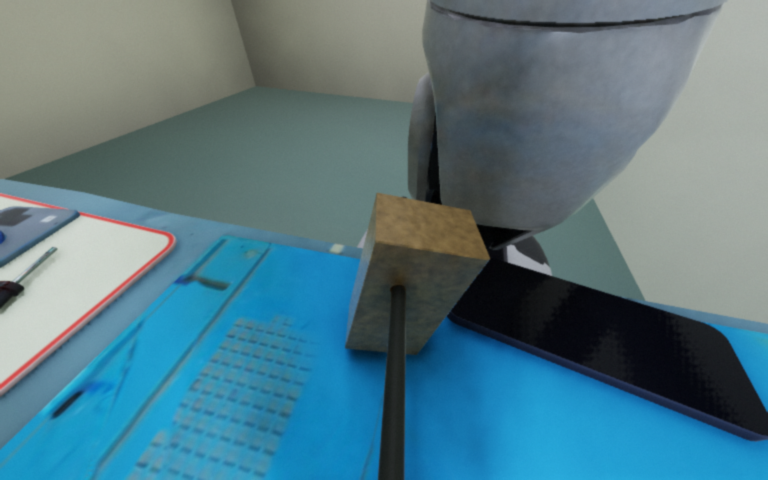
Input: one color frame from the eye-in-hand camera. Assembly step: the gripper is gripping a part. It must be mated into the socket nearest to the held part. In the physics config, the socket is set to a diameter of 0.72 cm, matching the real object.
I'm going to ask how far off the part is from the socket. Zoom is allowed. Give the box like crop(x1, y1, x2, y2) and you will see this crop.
crop(340, 250, 460, 370)
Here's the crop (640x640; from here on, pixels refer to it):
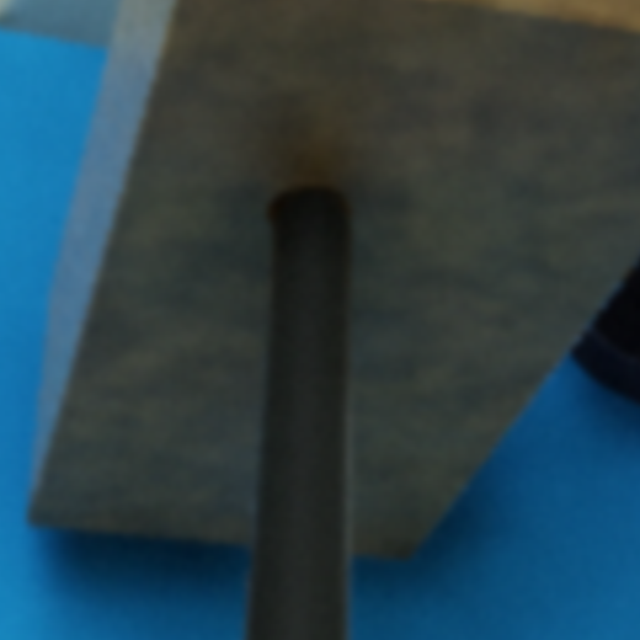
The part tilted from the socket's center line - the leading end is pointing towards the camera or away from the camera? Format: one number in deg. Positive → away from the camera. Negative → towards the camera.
10
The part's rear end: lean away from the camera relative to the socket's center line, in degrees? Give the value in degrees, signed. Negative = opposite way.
-10
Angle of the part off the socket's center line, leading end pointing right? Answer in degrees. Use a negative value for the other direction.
4
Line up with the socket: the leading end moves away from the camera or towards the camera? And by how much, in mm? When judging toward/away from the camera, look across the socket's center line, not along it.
2 mm away
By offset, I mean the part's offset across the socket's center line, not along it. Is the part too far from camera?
No
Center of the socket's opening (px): x=308, y=212
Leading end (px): x=313, y=201
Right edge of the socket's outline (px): x=351, y=210
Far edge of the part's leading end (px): x=314, y=224
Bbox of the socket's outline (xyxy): [265, 186, 351, 237]
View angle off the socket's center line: 55°
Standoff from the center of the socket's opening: 1 mm
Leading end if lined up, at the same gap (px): x=308, y=217
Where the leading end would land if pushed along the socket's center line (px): x=313, y=196
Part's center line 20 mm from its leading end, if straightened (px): x=326, y=428
